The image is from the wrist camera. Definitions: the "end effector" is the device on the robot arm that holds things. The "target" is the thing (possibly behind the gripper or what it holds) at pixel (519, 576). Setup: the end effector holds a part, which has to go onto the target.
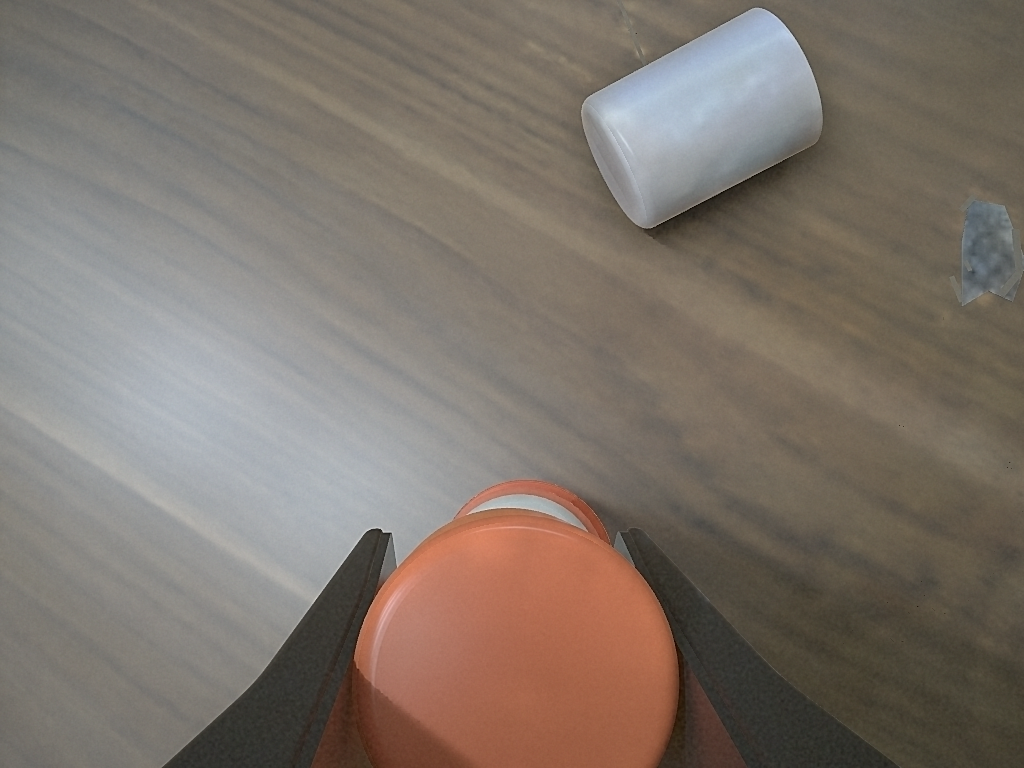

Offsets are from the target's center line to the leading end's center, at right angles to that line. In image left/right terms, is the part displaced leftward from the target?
No

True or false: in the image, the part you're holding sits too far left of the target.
False

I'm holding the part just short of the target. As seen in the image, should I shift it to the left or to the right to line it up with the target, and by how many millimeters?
To the left, 0.7 mm

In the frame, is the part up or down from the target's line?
It's down from the line in the frame.

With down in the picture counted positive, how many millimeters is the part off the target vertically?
3.9 mm

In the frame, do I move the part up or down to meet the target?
up

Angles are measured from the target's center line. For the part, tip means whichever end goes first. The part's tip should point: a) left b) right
b

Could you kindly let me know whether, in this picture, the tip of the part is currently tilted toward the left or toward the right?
The tip is tilted toward the left.

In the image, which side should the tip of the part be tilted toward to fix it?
Right
